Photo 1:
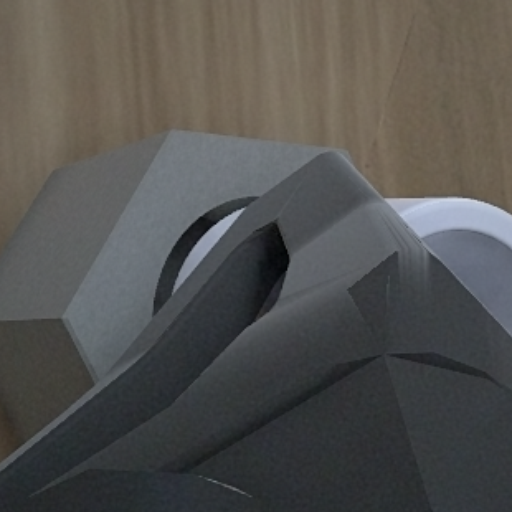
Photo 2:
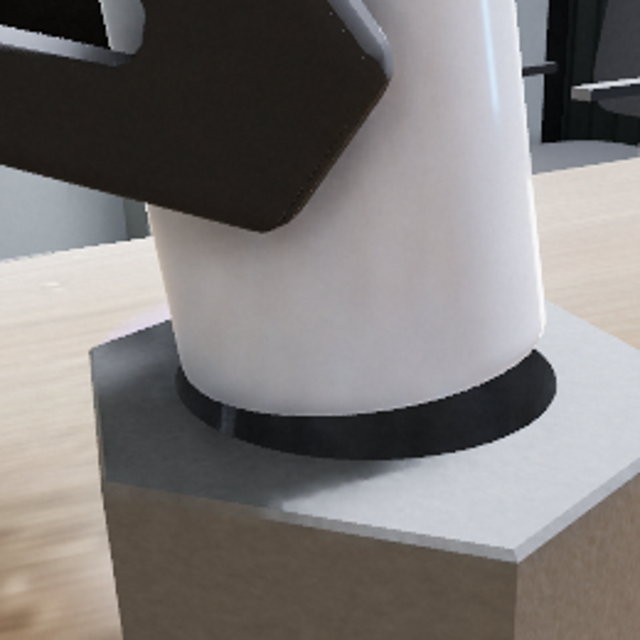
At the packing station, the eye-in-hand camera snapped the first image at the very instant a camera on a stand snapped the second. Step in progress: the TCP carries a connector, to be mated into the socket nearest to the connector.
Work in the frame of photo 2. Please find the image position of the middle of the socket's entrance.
(352, 367)
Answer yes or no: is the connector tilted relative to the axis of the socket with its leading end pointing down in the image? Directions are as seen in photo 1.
no
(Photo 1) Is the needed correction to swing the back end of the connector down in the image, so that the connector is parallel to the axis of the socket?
no
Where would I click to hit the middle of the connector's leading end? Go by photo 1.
(275, 319)
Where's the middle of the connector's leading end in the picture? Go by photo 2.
(352, 346)
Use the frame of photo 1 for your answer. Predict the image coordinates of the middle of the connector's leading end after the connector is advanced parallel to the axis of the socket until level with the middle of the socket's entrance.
(266, 320)
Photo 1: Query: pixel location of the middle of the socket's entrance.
(265, 319)
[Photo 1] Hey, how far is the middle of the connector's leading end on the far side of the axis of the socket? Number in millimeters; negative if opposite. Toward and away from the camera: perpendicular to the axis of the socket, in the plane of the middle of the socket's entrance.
+0.2
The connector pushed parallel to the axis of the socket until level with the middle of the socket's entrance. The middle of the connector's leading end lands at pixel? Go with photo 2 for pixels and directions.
(353, 367)
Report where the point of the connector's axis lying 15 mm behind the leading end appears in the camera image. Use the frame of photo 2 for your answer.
(327, 196)
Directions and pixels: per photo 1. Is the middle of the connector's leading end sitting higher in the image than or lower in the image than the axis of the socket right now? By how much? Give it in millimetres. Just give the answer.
0.0 mm
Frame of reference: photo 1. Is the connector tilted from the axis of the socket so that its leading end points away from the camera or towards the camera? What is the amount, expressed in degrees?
away, 5 degrees
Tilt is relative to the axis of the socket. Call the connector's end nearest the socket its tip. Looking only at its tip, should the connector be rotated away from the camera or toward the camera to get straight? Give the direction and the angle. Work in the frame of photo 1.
Toward the camera, 5°
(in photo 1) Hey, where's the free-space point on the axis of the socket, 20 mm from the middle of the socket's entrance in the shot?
(349, 317)
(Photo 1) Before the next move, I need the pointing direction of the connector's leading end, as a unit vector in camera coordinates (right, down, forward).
[-0.50, 0.04, 0.87]
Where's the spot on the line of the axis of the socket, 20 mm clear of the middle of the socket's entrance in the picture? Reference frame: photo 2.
(347, 165)
